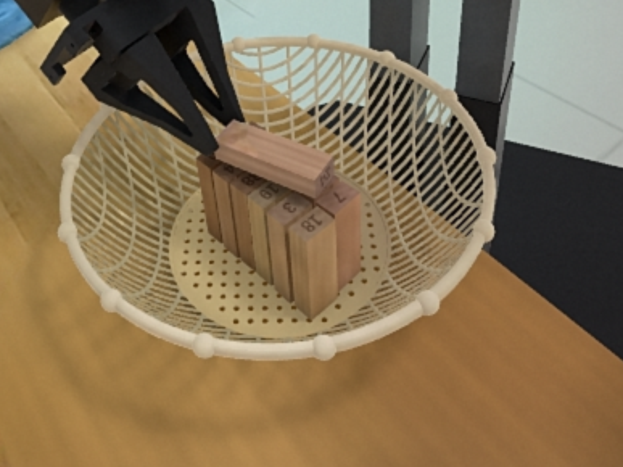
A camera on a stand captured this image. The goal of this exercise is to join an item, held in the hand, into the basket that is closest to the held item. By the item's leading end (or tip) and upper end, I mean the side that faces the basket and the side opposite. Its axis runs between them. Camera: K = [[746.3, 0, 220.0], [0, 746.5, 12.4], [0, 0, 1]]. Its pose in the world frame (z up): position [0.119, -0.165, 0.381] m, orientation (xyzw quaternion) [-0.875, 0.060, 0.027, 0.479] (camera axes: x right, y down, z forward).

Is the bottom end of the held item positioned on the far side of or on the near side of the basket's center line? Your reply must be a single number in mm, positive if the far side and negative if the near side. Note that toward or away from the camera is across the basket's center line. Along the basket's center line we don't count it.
-10.8

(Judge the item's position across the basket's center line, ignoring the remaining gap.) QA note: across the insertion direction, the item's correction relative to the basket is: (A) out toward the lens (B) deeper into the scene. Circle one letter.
B

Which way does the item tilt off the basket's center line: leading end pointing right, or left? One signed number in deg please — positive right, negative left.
1

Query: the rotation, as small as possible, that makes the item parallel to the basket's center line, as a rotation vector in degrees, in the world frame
[1, 1, 0]

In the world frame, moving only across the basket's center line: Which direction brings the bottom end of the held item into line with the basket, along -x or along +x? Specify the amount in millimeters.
-x, 0.5 mm
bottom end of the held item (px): (273, 166)
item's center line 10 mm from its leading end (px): (272, 152)
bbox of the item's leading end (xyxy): [215, 136, 335, 199]
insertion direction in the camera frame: [0.11, 0.84, 0.54]
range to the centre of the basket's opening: 44.1 cm
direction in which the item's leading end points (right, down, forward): [0.12, 0.84, 0.53]
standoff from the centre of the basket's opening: 3.0 mm
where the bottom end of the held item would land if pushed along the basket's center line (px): (274, 169)
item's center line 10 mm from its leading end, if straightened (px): (272, 153)
